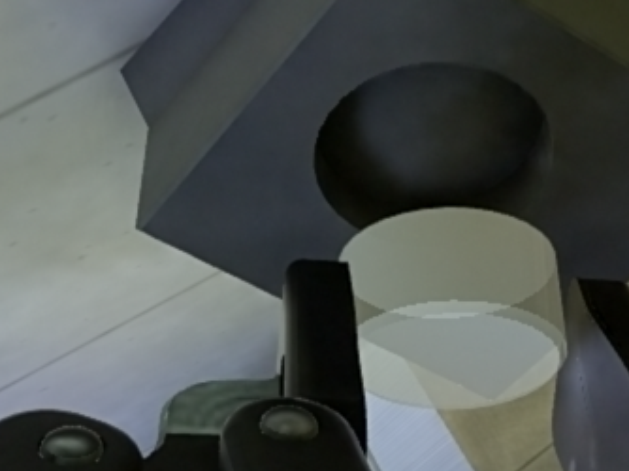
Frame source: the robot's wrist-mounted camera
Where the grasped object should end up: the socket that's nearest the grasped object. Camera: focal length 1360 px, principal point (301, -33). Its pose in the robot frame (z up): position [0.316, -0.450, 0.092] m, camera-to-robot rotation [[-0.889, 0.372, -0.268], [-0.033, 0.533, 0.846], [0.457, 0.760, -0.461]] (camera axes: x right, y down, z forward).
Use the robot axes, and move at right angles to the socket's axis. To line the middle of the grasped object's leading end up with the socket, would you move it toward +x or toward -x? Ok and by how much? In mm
0.5 mm -x
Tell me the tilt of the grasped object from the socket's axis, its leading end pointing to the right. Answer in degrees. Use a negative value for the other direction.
4
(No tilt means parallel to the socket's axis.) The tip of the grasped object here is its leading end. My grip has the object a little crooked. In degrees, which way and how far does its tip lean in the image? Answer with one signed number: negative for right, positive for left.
-4°
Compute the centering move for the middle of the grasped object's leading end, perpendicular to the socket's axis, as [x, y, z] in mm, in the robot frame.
[-0.5, -9.9, -5.0]
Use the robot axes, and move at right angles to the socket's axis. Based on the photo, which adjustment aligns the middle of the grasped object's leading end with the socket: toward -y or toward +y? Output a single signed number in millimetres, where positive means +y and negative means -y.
-9.9
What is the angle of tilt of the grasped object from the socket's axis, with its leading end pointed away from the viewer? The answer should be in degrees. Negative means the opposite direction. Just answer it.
-15
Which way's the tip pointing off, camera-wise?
Toward the camera.
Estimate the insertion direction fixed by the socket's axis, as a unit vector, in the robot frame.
[-0.42, 0.43, -0.80]
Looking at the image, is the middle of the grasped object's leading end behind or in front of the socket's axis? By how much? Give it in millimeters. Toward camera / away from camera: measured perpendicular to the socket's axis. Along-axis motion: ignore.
11.1 mm behind
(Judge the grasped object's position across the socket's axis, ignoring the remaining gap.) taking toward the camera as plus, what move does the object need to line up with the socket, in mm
+11.1 mm
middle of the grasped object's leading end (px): (446, 266)
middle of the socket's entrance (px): (433, 158)
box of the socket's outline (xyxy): [313, 61, 553, 246]
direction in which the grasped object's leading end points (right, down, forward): [0.01, -0.74, 0.67]
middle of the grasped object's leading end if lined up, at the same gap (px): (439, 200)
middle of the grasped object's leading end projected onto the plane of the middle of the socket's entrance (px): (440, 223)
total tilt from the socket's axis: 15°
